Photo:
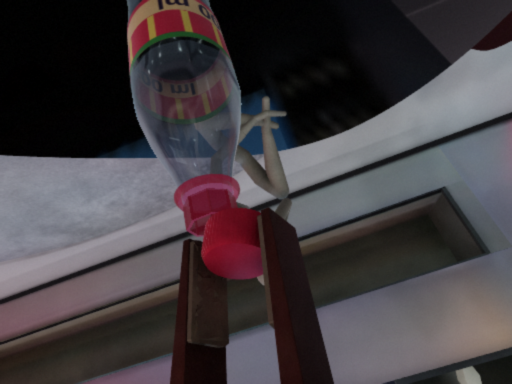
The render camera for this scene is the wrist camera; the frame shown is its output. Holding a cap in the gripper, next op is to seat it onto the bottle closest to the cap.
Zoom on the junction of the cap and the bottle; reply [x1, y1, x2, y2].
[180, 170, 330, 320]
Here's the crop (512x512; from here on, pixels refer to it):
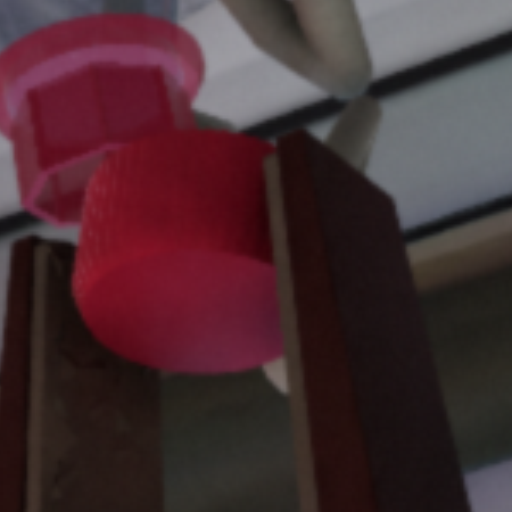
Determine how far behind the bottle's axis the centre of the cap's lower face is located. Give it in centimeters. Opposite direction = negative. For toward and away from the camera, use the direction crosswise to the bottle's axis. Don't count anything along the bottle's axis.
-0.43
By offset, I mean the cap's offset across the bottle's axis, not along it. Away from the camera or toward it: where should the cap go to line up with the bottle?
Away from it
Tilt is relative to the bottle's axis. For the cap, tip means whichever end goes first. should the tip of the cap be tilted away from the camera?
no
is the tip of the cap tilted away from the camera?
yes
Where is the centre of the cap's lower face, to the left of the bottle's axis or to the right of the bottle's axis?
right
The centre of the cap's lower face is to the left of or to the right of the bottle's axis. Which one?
right
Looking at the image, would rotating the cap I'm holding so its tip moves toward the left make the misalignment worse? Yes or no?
No
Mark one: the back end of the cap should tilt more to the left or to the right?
right
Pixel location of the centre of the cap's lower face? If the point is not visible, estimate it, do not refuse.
[204, 207]
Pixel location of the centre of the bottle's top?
[115, 187]
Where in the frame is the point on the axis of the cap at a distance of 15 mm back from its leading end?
[199, 309]
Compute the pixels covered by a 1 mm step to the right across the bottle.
7.5
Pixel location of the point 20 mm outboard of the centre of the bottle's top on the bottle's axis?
[144, 330]
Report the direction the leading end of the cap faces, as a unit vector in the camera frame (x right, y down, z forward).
[0.00, -0.71, 0.70]
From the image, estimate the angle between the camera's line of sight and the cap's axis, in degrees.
53°
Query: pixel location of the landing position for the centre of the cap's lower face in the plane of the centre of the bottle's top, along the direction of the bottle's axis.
[191, 155]
